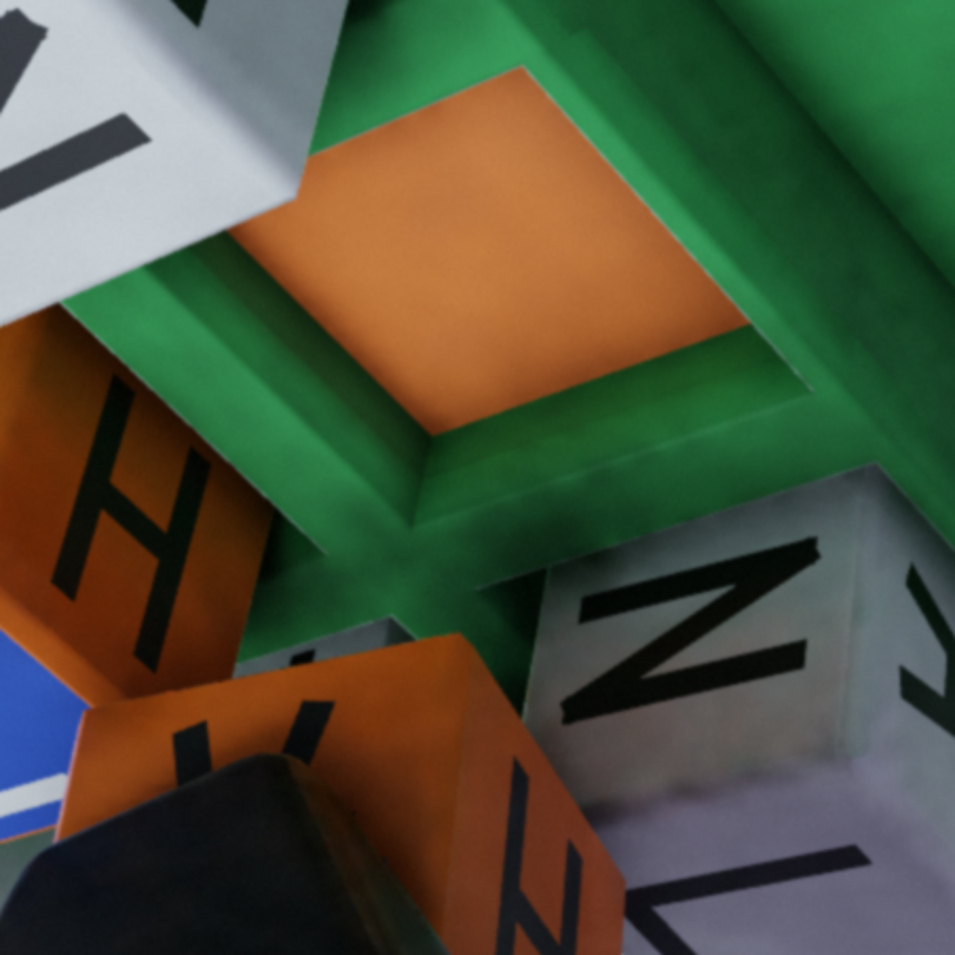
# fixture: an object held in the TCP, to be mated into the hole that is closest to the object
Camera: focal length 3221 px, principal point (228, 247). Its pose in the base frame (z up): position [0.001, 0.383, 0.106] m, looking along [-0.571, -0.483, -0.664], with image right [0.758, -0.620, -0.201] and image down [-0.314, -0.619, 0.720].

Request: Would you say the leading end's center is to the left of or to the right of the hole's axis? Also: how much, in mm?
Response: 0 mm

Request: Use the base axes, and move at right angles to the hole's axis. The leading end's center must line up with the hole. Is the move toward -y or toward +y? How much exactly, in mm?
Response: +y, 10 mm

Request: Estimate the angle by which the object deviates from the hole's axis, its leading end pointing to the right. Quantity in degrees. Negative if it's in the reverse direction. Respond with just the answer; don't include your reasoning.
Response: -3.3

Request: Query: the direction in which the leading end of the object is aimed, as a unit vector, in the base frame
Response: [-0.09, 0.00, -1.00]

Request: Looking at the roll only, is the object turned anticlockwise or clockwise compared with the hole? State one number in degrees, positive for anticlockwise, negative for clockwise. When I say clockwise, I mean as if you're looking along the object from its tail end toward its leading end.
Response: -12.0

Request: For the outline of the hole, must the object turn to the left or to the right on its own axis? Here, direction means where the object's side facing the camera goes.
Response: left

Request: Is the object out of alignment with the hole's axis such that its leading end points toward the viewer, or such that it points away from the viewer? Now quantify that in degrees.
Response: away, 3.6°

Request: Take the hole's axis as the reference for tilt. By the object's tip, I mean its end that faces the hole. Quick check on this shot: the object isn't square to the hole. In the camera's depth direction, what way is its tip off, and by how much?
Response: Away from the camera, 3.6°

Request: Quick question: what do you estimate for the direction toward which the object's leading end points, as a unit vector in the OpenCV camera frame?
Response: [0.14, -0.69, 0.71]

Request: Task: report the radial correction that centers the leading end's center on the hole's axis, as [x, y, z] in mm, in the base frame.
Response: [10.1, 9.9, 0.0]

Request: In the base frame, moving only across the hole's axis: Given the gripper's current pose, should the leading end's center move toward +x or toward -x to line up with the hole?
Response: +x

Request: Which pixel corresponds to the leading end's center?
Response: (356, 787)

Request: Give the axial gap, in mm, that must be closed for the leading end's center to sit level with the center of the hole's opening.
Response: 18 mm

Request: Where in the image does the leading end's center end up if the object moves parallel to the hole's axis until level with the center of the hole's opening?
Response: (417, 496)

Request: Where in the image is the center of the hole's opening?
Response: (462, 317)

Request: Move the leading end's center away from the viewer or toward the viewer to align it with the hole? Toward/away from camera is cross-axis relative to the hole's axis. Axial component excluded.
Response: toward
